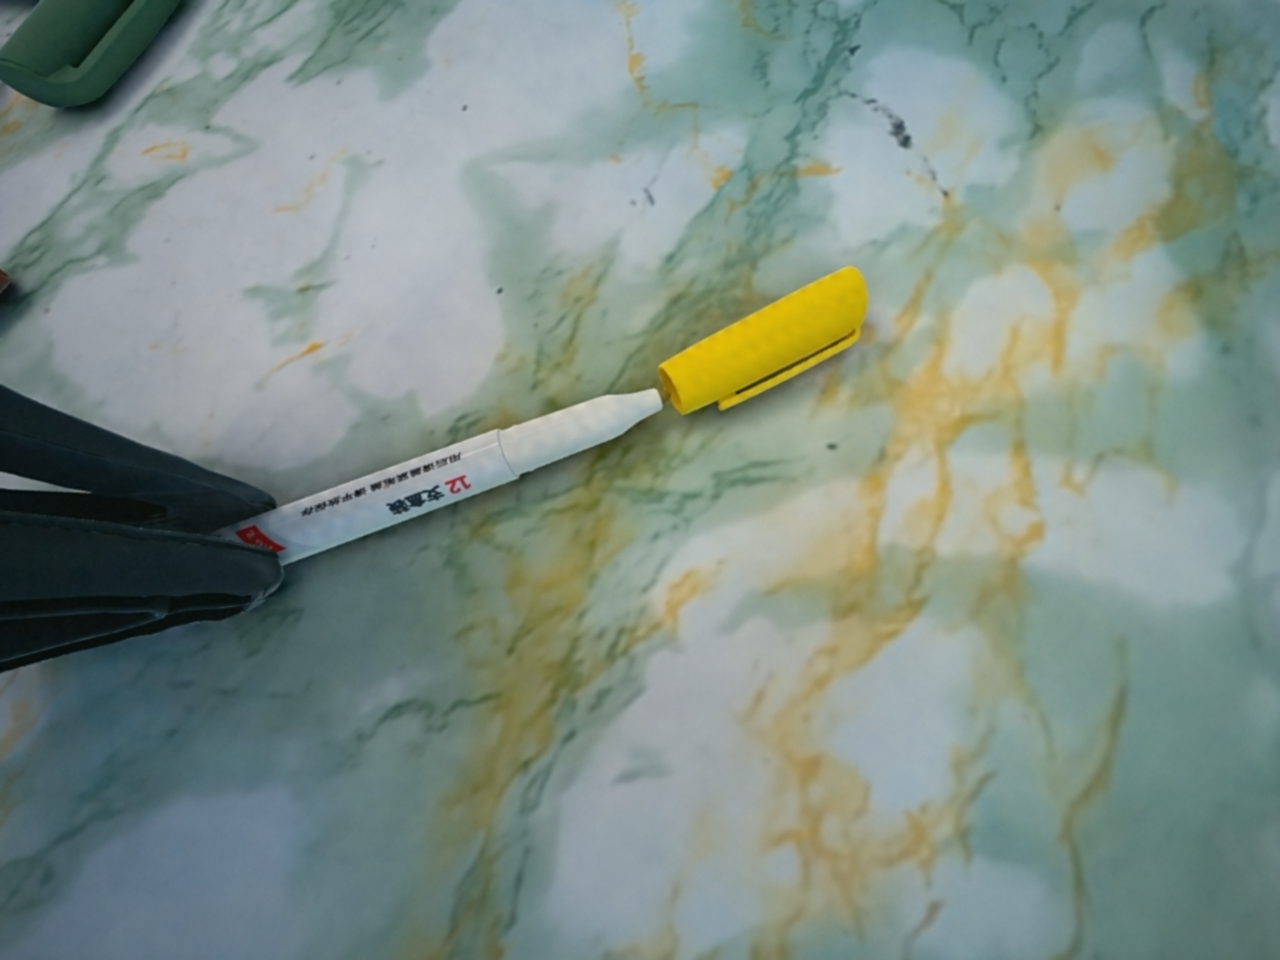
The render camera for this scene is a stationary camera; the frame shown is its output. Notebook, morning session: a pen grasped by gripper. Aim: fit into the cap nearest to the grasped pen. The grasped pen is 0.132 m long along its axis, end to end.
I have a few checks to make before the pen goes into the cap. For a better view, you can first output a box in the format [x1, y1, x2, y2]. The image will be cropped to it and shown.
[530, 280, 720, 470]
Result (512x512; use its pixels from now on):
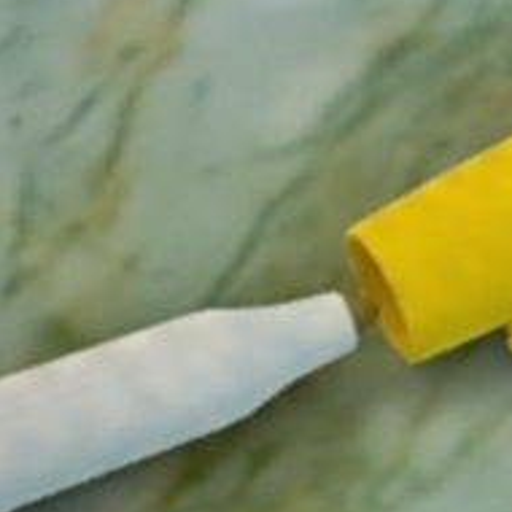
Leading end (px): [379, 307]
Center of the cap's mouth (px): [379, 298]
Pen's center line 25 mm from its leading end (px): [46, 429]
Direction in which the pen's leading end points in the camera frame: [0.94, -0.34, 0.01]
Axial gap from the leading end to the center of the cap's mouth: 1 mm
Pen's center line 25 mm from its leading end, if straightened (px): [62, 470]
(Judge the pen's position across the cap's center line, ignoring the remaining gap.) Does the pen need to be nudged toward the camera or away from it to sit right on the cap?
Away from it
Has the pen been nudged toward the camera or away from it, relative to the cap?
Toward it
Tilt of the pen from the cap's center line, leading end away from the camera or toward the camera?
Toward
